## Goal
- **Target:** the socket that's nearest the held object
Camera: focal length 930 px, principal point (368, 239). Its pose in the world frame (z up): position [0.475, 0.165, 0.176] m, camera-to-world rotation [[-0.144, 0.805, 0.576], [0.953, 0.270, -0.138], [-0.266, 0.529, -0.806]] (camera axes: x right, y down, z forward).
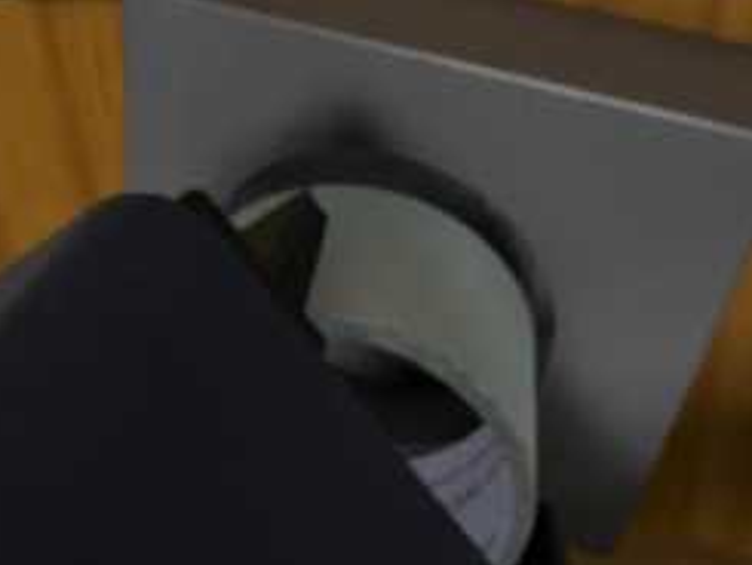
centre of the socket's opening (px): (371, 311)
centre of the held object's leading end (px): (354, 342)
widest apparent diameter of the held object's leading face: 357 px
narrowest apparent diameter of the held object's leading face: 283 px
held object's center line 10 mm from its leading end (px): (347, 368)
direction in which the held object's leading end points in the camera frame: [0.15, -0.50, 0.85]
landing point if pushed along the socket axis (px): (367, 312)
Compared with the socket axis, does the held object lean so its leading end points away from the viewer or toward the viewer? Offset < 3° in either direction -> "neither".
away
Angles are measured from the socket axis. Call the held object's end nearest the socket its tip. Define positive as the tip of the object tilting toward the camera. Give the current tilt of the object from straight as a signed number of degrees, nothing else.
-5
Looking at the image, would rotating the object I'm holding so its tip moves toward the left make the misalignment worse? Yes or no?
Yes
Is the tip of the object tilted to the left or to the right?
The tip is tilted to the left.
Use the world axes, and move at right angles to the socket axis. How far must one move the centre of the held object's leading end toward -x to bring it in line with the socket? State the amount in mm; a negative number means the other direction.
0.7
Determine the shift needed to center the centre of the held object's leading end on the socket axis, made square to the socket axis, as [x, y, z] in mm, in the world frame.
[-0.7, 0.8, 0.0]
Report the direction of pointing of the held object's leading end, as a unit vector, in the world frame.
[0.07, -0.11, -0.99]
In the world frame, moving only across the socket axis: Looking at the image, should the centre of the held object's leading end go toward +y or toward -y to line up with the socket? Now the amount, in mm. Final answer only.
+y, 0.8 mm
